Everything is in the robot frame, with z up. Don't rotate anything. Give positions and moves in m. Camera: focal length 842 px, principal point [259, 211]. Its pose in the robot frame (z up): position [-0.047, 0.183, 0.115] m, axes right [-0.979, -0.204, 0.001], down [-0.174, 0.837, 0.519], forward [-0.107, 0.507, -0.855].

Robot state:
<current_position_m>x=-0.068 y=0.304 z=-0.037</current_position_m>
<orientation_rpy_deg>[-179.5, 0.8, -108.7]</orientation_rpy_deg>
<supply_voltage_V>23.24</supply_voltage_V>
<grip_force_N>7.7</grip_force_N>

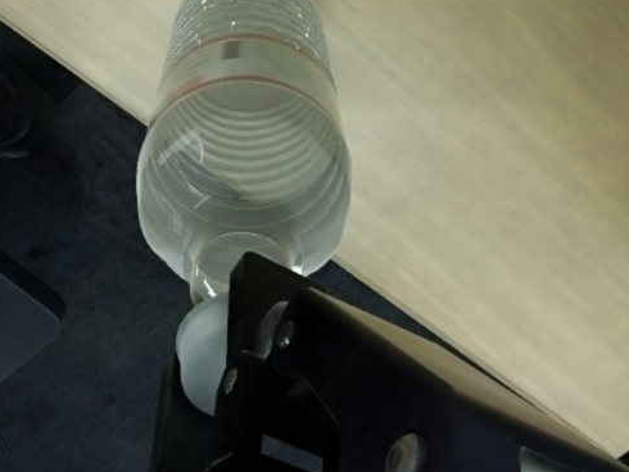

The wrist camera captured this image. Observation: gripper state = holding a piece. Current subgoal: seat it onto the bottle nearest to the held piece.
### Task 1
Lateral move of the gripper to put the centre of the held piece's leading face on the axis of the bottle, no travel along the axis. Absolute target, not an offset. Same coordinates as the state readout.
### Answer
x=-0.068 y=0.304 z=-0.037
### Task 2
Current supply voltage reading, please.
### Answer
23.24 V
